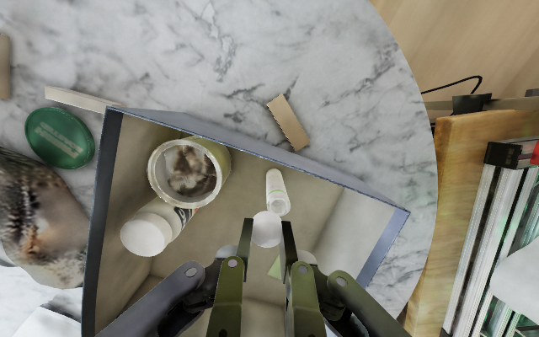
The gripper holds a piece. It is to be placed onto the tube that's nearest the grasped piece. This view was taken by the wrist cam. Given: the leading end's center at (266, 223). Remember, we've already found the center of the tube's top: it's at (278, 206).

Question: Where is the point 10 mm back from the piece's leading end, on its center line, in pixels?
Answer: (267, 231)

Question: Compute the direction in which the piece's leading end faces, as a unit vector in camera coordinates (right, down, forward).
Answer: [-0.03, -0.27, 0.96]

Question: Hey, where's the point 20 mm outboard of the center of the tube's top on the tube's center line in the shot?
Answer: (280, 218)

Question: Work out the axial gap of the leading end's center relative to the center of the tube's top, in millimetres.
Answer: 32

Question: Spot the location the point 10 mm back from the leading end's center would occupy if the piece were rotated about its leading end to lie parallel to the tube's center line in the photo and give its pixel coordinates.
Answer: (266, 231)

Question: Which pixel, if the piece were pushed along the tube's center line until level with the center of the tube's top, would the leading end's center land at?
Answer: (266, 204)

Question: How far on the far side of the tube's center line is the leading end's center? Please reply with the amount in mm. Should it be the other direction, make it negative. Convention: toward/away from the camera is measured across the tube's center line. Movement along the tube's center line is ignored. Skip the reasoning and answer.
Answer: -4

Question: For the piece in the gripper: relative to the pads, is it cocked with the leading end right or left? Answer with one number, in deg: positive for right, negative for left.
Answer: -1
